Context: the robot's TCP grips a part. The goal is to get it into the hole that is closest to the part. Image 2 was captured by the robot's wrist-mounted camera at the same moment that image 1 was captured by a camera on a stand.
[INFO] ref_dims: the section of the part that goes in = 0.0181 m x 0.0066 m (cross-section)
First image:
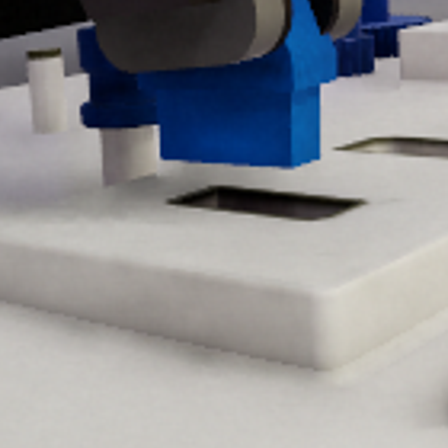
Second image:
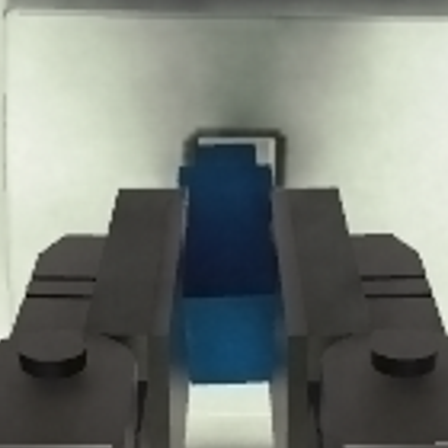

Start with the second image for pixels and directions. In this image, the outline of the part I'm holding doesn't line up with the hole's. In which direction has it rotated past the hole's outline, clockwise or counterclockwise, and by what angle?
Counterclockwise, 6°.

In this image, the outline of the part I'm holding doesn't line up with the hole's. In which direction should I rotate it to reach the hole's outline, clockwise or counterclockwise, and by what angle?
Clockwise, 6°.

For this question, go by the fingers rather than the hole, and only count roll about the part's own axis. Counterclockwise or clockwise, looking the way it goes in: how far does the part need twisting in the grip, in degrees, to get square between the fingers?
clockwise, 4 degrees

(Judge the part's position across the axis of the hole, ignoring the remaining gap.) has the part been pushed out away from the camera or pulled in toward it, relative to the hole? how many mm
pulled in toward the camera, 3 mm

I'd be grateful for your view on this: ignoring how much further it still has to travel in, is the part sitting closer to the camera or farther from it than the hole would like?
closer

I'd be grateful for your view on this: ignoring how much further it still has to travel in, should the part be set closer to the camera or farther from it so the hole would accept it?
farther
